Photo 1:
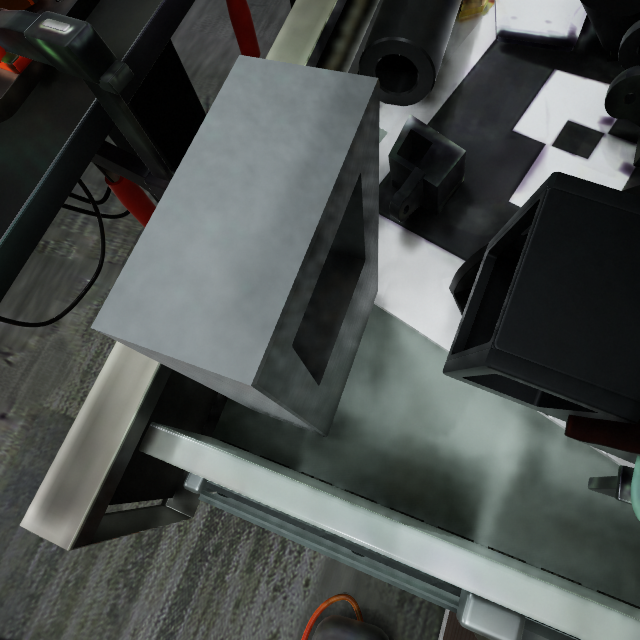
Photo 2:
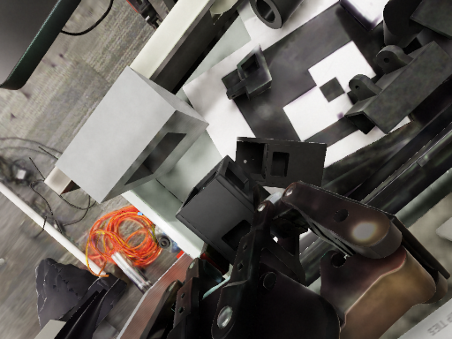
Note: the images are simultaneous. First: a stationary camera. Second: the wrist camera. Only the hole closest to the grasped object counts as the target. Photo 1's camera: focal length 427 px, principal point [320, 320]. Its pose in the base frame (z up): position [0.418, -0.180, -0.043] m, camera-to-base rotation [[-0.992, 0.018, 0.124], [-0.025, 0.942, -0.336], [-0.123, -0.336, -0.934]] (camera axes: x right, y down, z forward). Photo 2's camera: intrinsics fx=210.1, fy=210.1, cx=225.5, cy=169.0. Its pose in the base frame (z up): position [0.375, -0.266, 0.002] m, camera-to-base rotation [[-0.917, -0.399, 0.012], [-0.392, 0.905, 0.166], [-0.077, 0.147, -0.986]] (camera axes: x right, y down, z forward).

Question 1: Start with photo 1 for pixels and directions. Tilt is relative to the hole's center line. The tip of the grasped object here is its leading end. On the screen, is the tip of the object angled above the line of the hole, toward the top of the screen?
Yes
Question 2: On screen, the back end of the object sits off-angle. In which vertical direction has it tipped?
Down
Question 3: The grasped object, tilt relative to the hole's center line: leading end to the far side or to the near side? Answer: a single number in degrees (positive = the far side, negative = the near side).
-5
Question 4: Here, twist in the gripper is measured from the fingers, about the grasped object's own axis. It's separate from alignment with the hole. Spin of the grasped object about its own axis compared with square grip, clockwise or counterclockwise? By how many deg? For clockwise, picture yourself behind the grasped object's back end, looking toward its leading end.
1° counterclockwise
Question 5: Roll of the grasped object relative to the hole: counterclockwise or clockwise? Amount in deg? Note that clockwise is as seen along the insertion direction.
9° counterclockwise
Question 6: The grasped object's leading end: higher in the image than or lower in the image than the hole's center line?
Higher
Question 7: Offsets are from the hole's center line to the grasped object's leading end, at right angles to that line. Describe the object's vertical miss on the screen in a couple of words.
Too far up
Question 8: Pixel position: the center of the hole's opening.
[337, 292]
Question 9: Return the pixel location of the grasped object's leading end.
[487, 289]
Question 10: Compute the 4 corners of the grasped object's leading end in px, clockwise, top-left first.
[554, 167], [484, 366], [440, 373], [488, 240]
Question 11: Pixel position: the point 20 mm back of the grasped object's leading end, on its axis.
[565, 316]
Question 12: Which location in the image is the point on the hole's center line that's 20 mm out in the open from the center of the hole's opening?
[405, 312]
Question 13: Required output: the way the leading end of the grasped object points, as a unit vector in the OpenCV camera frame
[-0.92, -0.36, 0.13]
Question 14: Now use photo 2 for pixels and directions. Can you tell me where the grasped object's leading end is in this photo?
[203, 182]
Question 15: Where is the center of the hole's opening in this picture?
[159, 156]
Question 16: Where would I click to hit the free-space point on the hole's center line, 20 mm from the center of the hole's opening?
[178, 174]
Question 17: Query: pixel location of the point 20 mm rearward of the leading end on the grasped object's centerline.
[222, 200]
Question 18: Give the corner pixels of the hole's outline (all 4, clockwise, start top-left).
[167, 132], [187, 133], [153, 173], [123, 185]
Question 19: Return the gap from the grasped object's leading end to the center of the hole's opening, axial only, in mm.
38
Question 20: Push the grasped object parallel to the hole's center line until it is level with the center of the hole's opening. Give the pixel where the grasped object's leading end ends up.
[163, 147]
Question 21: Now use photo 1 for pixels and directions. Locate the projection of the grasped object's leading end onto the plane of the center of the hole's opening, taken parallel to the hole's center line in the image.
[347, 251]
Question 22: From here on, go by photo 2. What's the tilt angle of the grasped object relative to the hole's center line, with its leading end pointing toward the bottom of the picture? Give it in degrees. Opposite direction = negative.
0
